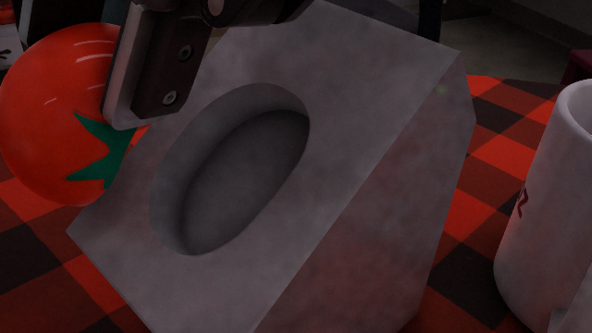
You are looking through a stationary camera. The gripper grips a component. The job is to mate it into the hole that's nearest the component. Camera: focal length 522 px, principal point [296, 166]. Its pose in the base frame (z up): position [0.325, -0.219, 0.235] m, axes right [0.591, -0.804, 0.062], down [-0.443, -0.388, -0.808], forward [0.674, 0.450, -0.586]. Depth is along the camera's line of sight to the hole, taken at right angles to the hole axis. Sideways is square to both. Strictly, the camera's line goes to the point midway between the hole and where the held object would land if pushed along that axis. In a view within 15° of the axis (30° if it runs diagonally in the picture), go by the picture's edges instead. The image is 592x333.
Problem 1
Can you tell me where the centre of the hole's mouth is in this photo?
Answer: [223, 163]

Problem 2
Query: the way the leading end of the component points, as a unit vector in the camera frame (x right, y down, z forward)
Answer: [0.57, 0.08, 0.82]

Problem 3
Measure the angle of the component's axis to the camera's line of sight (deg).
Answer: 57

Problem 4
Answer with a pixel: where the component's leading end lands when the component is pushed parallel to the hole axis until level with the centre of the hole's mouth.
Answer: [134, 143]

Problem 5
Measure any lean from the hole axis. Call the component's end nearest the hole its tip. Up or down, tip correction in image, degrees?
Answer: Down 22°

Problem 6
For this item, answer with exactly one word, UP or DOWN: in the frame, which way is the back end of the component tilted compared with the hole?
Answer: DOWN

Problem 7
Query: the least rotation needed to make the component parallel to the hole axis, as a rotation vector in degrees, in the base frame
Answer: [2, 22, -1]

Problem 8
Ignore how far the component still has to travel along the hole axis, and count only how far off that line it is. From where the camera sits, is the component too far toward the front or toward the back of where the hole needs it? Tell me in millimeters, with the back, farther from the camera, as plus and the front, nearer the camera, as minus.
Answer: +38.3 mm

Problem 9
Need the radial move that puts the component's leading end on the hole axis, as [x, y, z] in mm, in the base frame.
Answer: [3.5, -39.2, 8.1]

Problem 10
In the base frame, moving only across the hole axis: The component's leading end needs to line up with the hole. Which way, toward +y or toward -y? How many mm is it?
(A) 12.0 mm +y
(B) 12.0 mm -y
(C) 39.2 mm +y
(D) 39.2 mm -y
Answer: D

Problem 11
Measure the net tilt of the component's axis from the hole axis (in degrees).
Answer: 22
